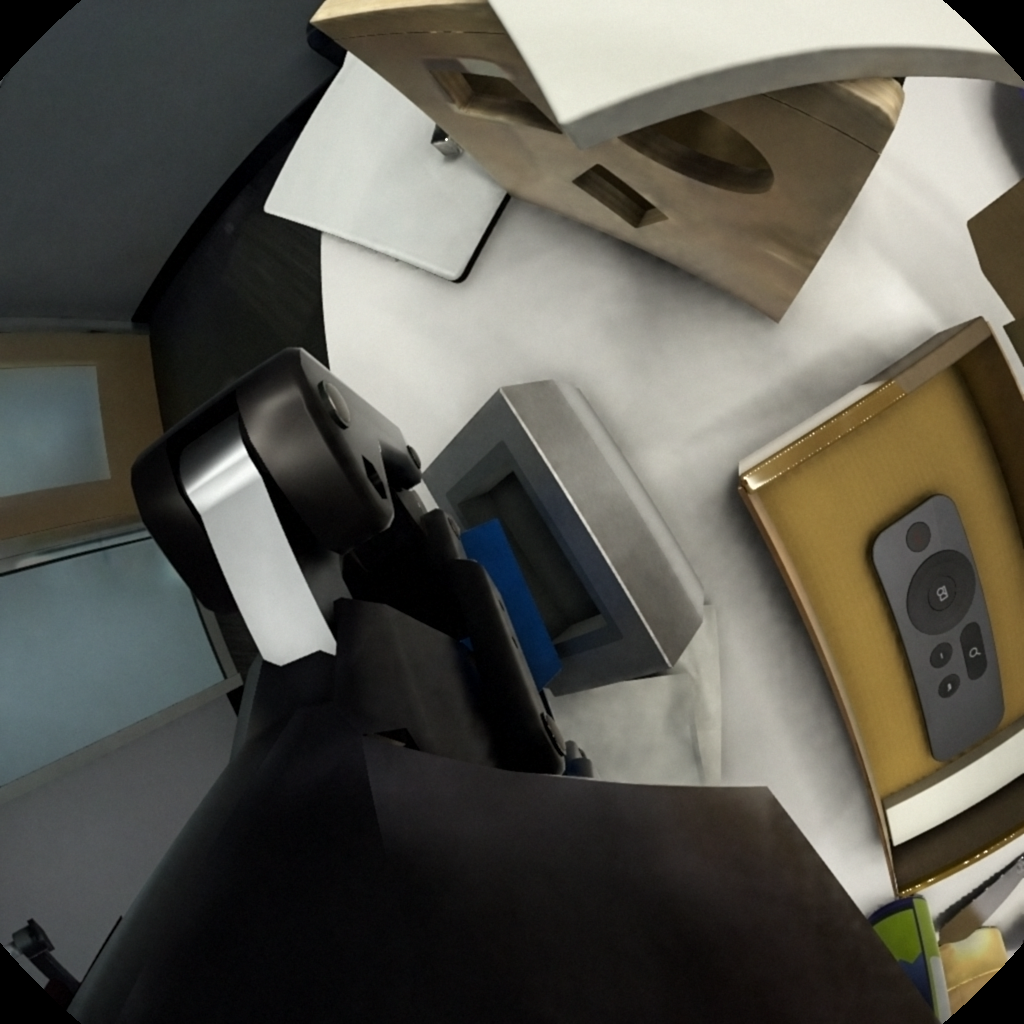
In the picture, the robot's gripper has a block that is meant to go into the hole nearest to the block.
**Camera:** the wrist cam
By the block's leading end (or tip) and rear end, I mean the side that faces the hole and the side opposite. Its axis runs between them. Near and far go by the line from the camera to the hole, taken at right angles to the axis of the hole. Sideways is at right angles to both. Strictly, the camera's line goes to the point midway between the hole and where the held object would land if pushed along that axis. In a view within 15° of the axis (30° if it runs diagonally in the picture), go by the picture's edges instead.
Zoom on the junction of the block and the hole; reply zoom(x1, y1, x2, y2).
zoom(290, 370, 650, 730)
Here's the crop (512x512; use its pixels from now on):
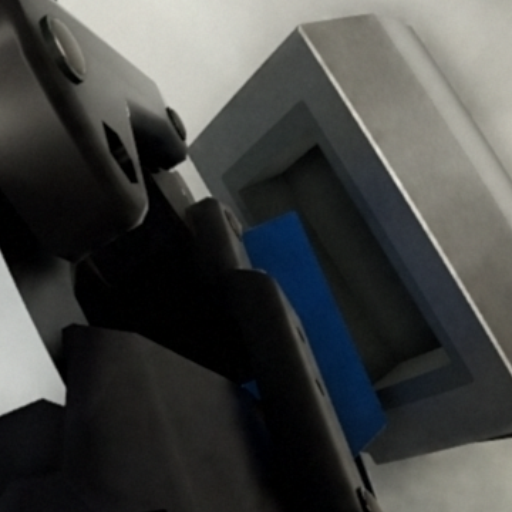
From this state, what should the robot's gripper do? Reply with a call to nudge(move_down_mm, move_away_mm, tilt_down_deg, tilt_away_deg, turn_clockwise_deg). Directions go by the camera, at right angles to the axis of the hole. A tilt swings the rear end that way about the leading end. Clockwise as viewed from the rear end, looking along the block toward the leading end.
nudge(-7.8, -18.0, 0, 9, -10)
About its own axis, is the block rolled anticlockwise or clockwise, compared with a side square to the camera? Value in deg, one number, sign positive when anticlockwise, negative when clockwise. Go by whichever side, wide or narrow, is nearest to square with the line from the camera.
-15
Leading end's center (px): [301, 331]
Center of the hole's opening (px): [336, 271]
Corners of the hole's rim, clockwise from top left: [237, 191], [308, 127], [452, 362], [361, 395]
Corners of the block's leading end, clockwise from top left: [218, 242], [296, 208], [390, 422], [306, 435]
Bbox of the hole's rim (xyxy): [237, 127, 452, 395]
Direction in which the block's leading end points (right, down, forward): [0.53, -0.23, 0.81]
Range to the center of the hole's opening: 16.0 cm
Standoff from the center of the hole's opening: 4.9 mm
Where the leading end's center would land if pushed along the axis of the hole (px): [313, 323]
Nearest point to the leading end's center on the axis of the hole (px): [324, 279]
